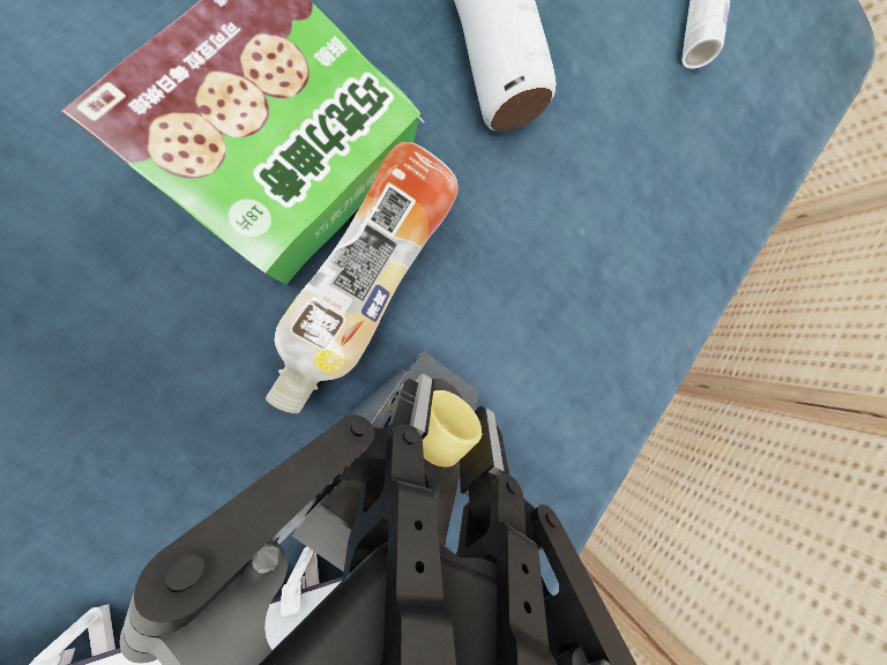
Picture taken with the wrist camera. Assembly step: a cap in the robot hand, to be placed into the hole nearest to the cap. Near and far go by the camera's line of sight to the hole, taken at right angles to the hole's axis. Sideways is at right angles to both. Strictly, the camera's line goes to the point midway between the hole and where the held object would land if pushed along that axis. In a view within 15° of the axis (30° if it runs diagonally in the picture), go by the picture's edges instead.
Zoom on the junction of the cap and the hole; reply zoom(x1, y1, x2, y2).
zoom(340, 370, 500, 530)
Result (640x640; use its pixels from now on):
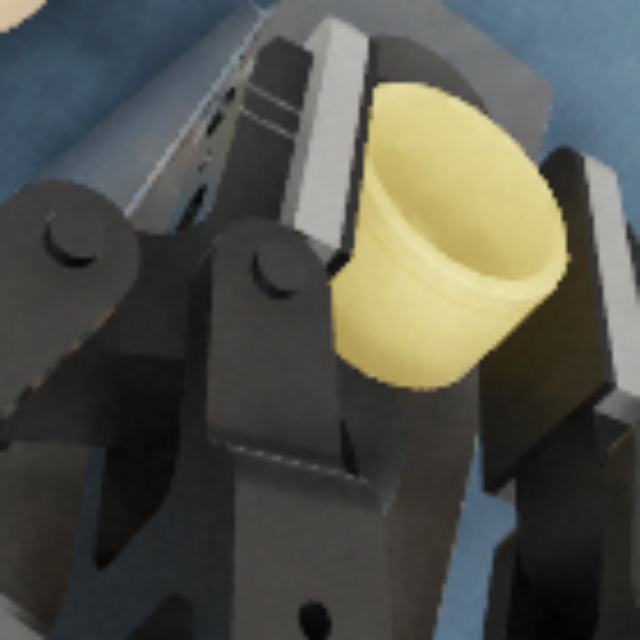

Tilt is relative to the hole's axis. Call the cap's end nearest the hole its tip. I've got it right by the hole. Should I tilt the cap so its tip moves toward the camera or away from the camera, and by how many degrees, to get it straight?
Tip away from the camera, 3°

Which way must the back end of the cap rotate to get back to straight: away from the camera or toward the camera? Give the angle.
Toward the camera, 3°

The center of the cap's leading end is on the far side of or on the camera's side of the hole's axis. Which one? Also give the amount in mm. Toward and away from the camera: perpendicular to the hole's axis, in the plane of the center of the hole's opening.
far side, 4.7 mm

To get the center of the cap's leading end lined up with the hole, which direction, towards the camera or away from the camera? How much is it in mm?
towards, 4.7 mm

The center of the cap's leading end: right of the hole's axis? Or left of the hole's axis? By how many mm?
left, 4.7 mm

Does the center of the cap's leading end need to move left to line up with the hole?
no

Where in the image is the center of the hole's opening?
(300, 411)

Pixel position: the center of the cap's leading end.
(377, 278)

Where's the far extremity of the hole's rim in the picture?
(363, 345)

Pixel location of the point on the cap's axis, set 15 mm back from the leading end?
(445, 201)

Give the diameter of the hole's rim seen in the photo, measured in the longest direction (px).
261 px

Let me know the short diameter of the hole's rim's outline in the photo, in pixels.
197 px

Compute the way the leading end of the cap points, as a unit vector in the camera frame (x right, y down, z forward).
[-0.55, 0.75, 0.38]

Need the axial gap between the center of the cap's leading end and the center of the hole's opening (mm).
19.5 mm

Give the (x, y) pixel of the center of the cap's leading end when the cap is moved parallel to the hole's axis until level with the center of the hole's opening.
(296, 361)

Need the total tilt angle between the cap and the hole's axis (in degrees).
4 degrees
